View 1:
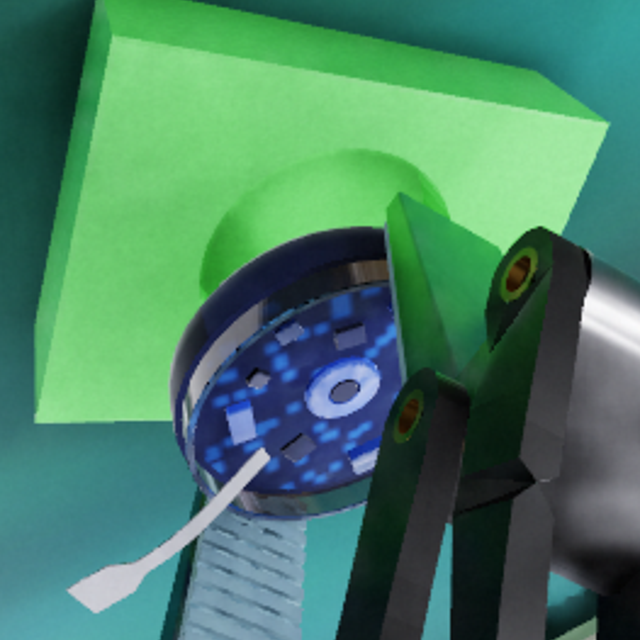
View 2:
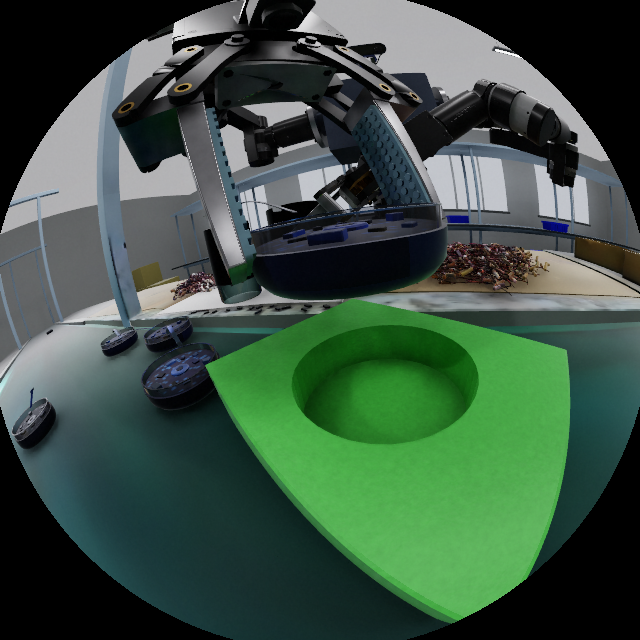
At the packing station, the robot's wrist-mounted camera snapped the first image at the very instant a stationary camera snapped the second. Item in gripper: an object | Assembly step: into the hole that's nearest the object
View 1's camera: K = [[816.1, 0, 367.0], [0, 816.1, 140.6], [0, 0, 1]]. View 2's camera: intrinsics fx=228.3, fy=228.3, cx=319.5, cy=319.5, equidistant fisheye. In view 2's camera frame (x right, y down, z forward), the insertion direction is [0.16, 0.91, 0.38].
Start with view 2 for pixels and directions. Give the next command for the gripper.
Swing the object's rear end 5 deg farther from the camera, pivoting on its leading end. Shift the object 9.0 mm right and 12.1 mm closer to the camera. Then push it straight in.
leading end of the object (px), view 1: (320, 337)
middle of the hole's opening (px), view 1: (332, 266)
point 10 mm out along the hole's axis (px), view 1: (344, 289)
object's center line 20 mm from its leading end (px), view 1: (352, 408)
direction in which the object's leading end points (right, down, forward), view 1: [-0.35, -0.51, 0.79]
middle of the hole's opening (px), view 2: (385, 365)
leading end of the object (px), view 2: (351, 268)
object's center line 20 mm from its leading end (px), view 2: (342, 212)
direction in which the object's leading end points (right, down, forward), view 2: [0.19, 0.87, 0.45]
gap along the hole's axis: 33.0 mm
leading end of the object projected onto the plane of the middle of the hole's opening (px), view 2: (360, 349)
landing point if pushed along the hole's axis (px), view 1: (281, 251)
